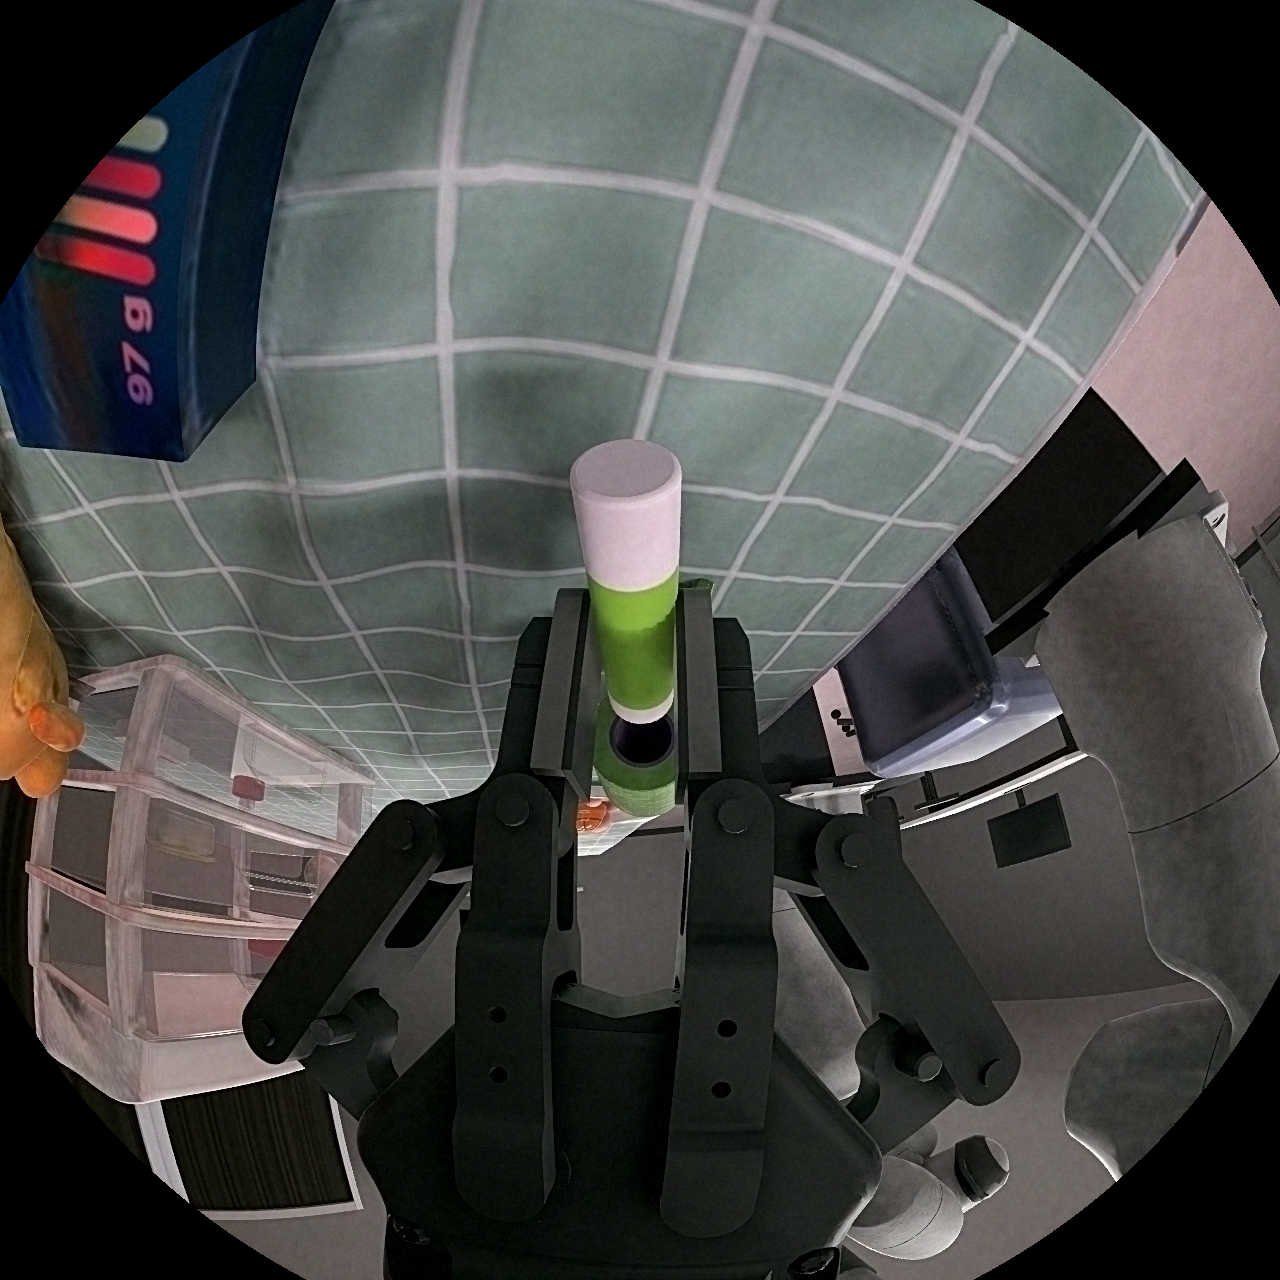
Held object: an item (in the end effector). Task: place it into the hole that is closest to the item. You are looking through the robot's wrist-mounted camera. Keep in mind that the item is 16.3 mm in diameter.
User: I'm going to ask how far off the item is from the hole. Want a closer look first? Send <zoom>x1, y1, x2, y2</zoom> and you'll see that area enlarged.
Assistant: <zoom>470, 530, 740, 800</zoom>
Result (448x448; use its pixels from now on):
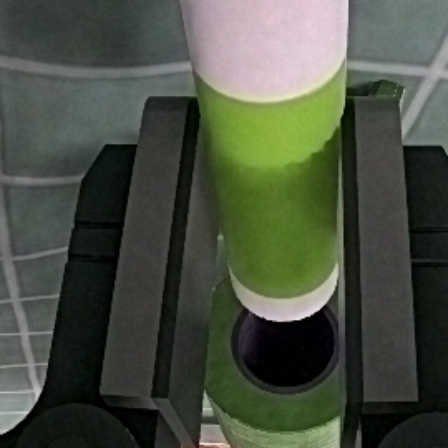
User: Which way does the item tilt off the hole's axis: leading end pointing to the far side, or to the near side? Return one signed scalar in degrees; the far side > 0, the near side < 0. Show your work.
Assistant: Leading end at x=284, y=275
50 mm back along its center line: x=268, y=48
If it were straight, that would be at x=274, y=80
The difference has a component of 33.3 px to the far side
At about 7.67 px/mm, that's 33.3 / 7.67 = 4.3 mm
Its back end leans asin(4.3 / 50) = 5° that way, so its leading end points to the near side
=> -5
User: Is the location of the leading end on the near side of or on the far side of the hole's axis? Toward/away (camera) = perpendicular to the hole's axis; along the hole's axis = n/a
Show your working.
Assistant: Leading end at x=284, y=275, hole at x=286, y=341
Gap along the axis ≈ 25.7 mm
Pushed straight in, it lands at x=287, y=330
Its miss has a component of 10.4 px to the far side
Scale that way ≈ 5.17 px/mm
Offset = 10.4 / 5.17 = 2.0 mm
=> far side
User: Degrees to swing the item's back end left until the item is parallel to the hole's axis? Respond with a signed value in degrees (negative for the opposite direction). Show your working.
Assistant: Leading end at x=284, y=275
50 mm back along its center line: x=268, y=48
If it were straight, that would be at x=274, y=80
The difference has a component of 4.8 px left
At about 9.74 px/mm, that's 4.8 / 9.74 = 0.5 mm
Its back end leans asin(0.5 / 50) = 1° that way, so its leading end points right
=> -1
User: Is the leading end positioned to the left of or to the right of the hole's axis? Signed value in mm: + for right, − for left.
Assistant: 0.3
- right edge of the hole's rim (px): x=334, y=338
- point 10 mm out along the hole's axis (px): x=285, y=322
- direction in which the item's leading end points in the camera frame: [0.04, 0.57, 0.82]
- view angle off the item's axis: 28°
